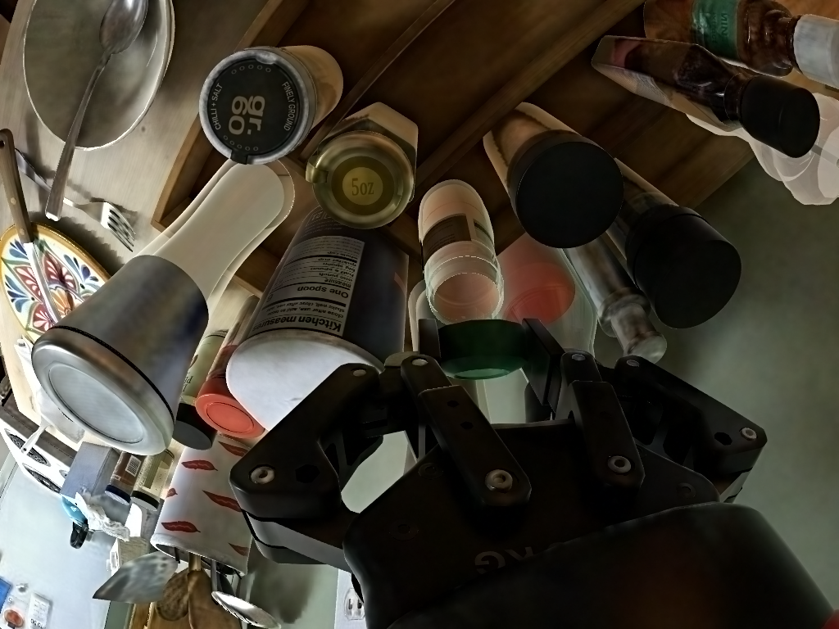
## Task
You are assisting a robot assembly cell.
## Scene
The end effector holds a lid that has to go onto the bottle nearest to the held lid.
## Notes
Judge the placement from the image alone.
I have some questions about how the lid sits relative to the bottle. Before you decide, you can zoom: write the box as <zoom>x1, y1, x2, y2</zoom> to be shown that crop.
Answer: <zoom>370, 240, 560, 430</zoom>
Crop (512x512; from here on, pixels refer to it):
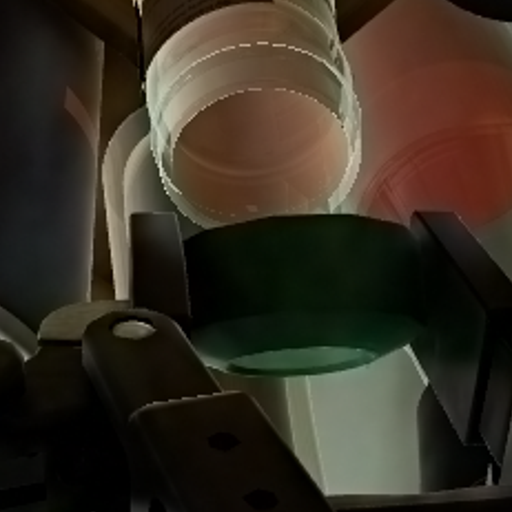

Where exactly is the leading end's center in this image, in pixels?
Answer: (291, 254)

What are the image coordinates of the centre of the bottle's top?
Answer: (261, 165)

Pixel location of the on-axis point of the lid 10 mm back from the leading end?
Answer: (296, 315)

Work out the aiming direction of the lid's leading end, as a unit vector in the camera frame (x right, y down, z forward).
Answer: [-0.03, -0.94, 0.34]

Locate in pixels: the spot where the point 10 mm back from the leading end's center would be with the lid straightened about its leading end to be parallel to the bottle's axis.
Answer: (298, 299)

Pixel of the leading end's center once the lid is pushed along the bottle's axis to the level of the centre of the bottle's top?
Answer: (279, 178)

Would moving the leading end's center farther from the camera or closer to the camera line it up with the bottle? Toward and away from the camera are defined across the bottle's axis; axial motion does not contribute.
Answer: closer

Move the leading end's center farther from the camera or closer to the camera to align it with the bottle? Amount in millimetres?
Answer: 3.4 mm closer

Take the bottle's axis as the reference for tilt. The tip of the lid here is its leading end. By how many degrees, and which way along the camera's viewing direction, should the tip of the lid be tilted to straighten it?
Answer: 30° away from the camera

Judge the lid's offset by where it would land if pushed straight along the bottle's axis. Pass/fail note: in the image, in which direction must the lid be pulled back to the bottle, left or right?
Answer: Left

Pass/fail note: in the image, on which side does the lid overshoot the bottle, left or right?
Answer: Right

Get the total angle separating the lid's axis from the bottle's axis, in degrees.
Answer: 30
